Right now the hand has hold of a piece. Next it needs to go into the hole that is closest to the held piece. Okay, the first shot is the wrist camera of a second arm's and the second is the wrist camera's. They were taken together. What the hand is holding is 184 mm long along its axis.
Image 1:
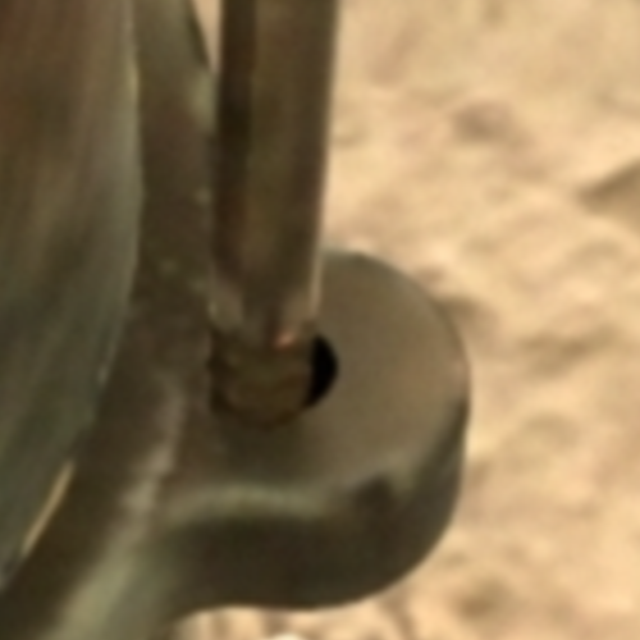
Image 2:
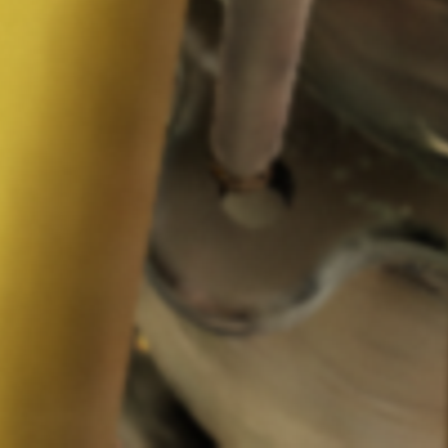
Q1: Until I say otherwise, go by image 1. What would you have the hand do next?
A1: Shift the piece 1.2 mm right and 2.1 mm away from the camera. Then slide it straight in.
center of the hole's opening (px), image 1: [281, 368]
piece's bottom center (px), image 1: [256, 396]
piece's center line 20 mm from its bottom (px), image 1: [273, 128]
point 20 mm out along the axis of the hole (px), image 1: [285, 108]
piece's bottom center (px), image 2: [241, 161]
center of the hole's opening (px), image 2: [256, 189]
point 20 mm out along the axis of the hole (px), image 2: [265, 122]
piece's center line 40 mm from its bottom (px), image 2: [262, 35]
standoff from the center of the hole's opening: 0.4 mm
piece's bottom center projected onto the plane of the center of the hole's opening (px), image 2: [241, 163]
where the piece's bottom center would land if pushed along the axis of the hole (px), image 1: [256, 401]
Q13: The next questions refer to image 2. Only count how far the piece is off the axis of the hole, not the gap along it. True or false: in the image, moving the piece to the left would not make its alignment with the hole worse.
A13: False
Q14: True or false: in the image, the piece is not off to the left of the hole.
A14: False
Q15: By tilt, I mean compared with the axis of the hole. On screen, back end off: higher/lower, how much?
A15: Lower, 2°
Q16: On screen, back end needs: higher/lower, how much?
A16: Higher, 2°
